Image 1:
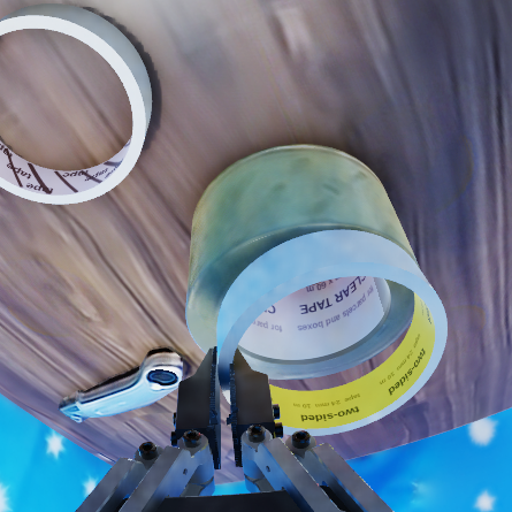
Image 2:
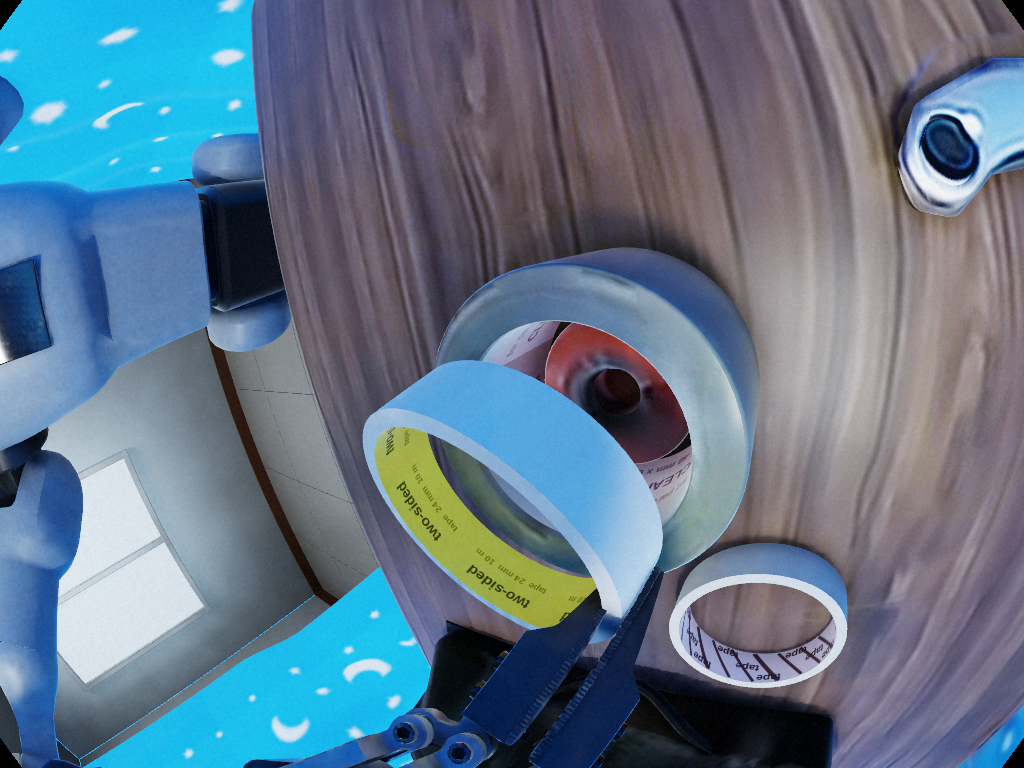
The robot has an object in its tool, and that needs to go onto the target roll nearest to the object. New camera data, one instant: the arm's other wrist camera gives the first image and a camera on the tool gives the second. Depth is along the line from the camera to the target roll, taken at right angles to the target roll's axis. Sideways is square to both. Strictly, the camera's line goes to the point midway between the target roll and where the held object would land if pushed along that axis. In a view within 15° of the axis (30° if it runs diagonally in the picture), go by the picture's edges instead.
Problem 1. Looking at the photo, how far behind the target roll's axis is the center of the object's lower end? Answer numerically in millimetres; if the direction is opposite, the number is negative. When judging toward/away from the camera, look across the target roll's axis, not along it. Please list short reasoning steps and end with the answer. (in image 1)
Image 1: leading end at x=325, y=326, target roll at x=307, y=318
Image 2: leading end at x=522, y=491, target roll at x=565, y=447
Let g be the gap along the axis, d the offset away from image 1's camera, and s the offset to the right in image 1
s ≈ 7.5 mm
In image 1 it looks 4.6 mm out along the axis: 0.79 g + 0.61 d - 0.01 s = 4.6
In image 2 it looks 19.6 mm out along the axis: 0.64 g - 0.64 d + 0.43 s = 19.6
Solving: g = 14.5 mm, d = -11.1 mm
Answer: -11.1

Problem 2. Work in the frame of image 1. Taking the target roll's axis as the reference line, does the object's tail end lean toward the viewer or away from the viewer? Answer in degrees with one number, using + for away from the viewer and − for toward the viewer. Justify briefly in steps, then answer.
If it were straight, the object would be seen about 54° from end-on
It's seen about 42° from end-on
Its tail end leans 54 - 42 = 12° toward the viewer, so its leading end points away from the viewer
Answer: -12

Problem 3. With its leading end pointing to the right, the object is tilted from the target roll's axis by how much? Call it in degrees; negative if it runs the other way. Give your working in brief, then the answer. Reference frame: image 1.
Leading end at x=325, y=326
20 mm back along its center line: x=335, y=357
If it were straight, that would be at x=332, y=364
The difference has a component of 4.0 px to the right
At about 2.46 px/mm, that's 4.0 / 2.46 = 1.6 mm
Its tail end leans asin(1.6 / 20) = 5° that way, so its leading end points to the left
Answer: -5
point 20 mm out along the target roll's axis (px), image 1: x=312, y=353
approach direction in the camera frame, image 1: [0.02, -0.63, 0.77]
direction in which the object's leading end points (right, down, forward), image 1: [0.00, -0.44, 0.90]
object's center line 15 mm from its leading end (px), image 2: x=493, y=524
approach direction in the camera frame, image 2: [0.54, -0.34, 0.77]
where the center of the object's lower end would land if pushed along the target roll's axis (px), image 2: x=544, y=469
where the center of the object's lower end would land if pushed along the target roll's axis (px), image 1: x=320, y=301

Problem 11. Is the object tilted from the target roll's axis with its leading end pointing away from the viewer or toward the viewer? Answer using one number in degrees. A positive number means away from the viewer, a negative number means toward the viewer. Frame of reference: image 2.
-13

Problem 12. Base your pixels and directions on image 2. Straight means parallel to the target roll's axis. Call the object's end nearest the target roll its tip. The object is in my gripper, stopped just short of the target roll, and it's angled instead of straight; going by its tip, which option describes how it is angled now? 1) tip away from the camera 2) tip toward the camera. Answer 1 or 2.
2
